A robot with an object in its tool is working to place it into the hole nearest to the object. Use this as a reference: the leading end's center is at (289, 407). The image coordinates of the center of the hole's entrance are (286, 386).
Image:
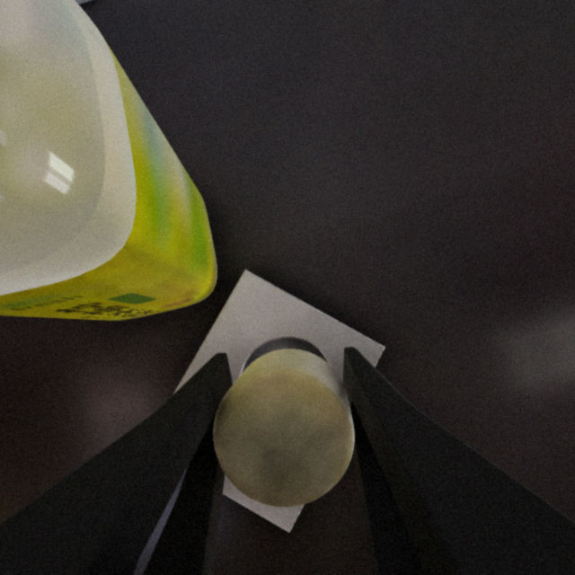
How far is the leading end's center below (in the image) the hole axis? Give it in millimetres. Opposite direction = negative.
+0.2
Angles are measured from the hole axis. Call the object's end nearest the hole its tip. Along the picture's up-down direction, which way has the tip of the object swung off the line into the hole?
Upward
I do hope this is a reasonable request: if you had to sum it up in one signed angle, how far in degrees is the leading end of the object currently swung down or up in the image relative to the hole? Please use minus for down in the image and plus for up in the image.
+8°
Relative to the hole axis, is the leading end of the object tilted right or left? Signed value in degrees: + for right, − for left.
+6
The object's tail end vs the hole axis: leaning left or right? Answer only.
Left
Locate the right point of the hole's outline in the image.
(336, 386)
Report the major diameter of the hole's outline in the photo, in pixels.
101
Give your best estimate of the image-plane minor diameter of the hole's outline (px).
97
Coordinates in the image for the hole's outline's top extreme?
(286, 336)
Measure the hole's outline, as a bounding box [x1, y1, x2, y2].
[237, 336, 335, 437]
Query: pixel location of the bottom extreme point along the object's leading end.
(290, 465)
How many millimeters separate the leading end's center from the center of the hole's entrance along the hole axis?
Can't tell exactly when looking along the axis: probably 24 to 39 mm. A look from the side would help.
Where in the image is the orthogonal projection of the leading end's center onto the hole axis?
(289, 406)
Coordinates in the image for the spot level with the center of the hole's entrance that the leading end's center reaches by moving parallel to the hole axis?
(287, 387)
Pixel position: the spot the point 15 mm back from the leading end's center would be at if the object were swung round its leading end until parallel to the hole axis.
(291, 420)
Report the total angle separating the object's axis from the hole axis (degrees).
10
